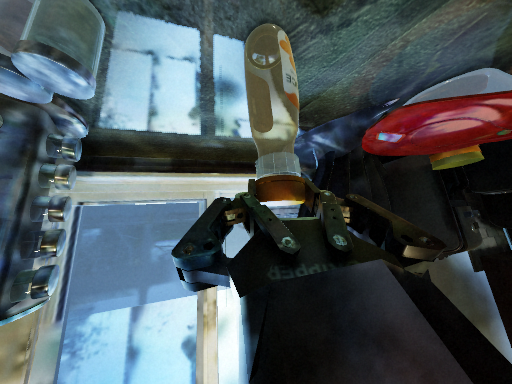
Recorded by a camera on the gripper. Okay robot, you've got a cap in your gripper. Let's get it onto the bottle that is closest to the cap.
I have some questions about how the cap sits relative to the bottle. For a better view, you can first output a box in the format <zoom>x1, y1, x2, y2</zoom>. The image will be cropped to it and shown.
<zoom>230, 130, 330, 230</zoom>
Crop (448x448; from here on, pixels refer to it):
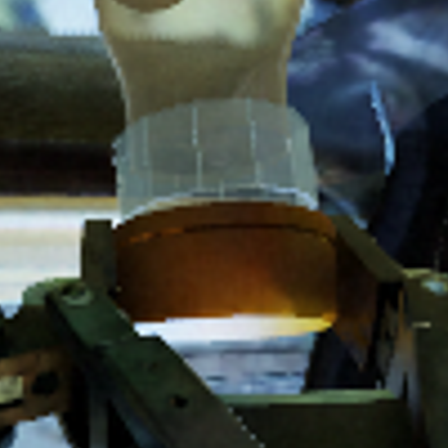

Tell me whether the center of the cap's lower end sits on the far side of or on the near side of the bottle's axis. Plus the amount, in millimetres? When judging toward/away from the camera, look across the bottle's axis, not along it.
Unclear from this view: probably between 15 mm to the near side and 2 mm to the far side. I'd look again from closer, or from another side.

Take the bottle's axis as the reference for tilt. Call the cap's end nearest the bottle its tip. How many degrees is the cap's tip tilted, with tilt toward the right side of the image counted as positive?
3°

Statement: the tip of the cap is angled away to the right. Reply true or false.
true

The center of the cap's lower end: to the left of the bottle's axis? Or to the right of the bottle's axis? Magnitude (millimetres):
0 mm
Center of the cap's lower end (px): x=216, y=233
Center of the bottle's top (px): x=215, y=219
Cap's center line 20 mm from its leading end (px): x=220, y=315
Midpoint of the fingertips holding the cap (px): x=210, y=245
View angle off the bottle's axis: 74°
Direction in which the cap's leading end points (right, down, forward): [-0.02, -0.98, 0.20]
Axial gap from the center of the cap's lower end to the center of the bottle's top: 4 mm
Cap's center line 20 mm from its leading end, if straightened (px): x=225, y=315
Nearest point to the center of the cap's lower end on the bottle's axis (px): x=217, y=233
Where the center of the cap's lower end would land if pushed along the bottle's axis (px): x=215, y=219
